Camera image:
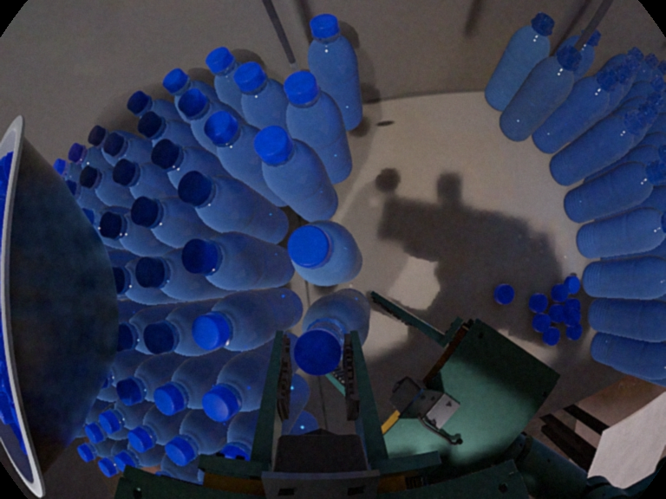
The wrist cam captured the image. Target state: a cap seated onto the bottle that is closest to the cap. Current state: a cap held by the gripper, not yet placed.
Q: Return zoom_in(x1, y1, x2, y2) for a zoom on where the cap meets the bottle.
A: zoom_in(260, 300, 360, 400)
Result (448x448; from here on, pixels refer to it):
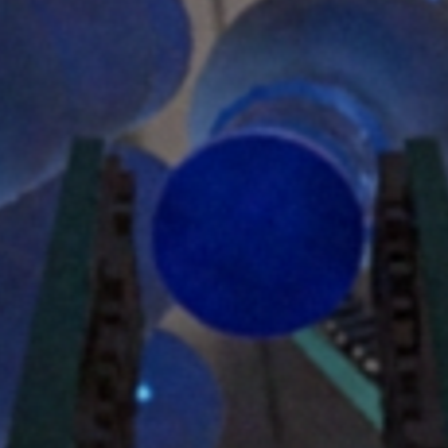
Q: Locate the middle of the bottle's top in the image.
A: (279, 198)
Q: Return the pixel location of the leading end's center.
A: (258, 227)
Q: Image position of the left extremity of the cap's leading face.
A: (154, 222)
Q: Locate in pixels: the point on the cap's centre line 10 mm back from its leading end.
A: (258, 235)
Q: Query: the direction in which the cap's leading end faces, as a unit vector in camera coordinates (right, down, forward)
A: [-0.06, 0.25, 0.97]
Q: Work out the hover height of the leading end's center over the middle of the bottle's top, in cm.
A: 0.63 cm
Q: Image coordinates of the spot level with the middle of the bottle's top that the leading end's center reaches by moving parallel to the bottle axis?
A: (267, 215)
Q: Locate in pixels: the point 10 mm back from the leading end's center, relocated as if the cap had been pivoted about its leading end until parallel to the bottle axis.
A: (243, 246)
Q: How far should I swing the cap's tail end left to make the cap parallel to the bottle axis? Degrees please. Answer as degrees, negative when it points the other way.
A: +11
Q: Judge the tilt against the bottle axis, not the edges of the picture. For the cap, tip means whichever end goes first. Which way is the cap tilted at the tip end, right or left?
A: Left
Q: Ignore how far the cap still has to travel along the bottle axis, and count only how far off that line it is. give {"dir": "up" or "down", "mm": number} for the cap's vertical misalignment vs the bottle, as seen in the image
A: {"dir": "down", "mm": 2.8}
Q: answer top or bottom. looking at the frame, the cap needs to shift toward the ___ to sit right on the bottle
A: top
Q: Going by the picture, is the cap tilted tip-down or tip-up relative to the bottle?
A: tip-down
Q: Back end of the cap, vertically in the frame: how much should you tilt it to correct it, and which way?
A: 9°, down
